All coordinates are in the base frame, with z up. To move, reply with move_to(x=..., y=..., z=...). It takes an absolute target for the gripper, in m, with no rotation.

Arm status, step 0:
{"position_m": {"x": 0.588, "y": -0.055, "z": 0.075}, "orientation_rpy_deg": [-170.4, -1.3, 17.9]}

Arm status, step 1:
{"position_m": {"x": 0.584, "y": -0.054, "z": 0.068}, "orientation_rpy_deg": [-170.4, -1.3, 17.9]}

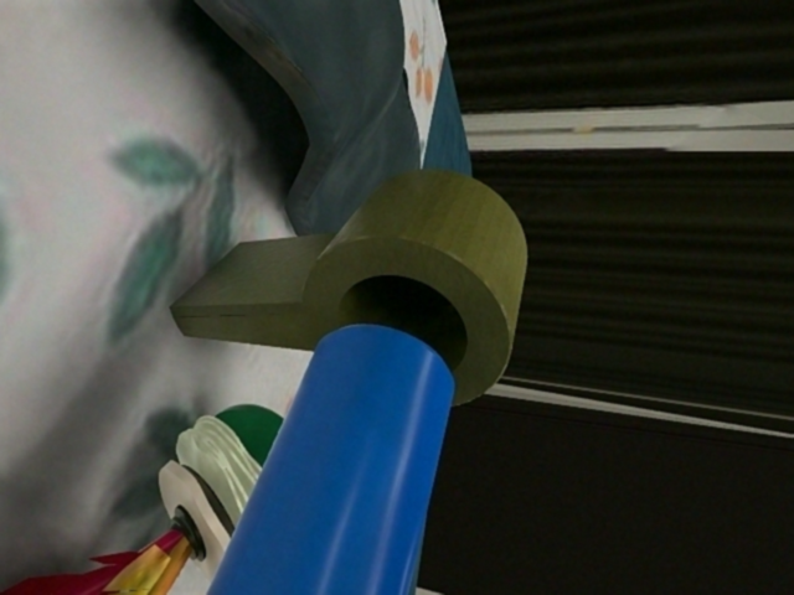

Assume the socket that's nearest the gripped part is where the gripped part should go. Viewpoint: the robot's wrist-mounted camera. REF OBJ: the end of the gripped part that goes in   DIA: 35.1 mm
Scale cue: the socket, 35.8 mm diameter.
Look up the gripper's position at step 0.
{"x": 0.588, "y": -0.055, "z": 0.075}

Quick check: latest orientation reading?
[-170.4, -1.3, 17.9]
